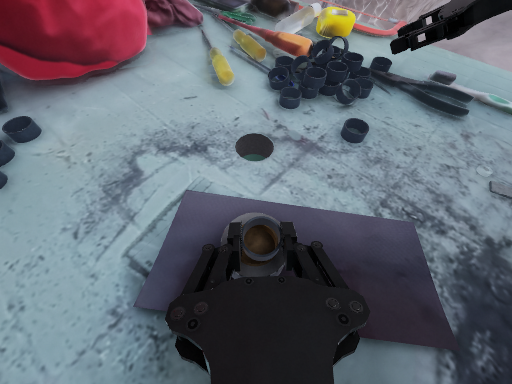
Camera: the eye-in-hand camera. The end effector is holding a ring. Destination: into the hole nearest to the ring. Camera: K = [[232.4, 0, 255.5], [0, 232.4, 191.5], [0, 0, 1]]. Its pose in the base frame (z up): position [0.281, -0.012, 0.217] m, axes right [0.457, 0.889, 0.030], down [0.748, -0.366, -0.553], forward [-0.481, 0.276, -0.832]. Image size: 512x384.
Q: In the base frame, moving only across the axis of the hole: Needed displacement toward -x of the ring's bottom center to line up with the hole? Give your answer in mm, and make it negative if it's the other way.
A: 2.1

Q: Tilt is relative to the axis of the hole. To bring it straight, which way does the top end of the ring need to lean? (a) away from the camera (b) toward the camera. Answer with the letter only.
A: a

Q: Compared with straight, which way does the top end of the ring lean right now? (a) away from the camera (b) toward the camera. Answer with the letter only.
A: b
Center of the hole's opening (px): x=255, y=242
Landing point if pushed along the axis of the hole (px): x=260, y=243

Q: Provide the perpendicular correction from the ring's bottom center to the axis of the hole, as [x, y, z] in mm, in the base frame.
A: [-2.1, -3.6, 0.0]
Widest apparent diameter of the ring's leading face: 39 px
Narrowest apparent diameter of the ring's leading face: 38 px
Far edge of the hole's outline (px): x=257, y=223
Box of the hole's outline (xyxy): [234, 223, 276, 264]

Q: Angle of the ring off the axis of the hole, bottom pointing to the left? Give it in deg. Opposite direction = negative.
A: -1
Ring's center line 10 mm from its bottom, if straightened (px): x=261, y=235

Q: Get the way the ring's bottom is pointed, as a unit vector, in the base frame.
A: [-0.09, 0.07, -0.99]
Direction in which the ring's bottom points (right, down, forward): [-0.01, 0.46, 0.89]
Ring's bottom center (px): x=260, y=241
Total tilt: 7°
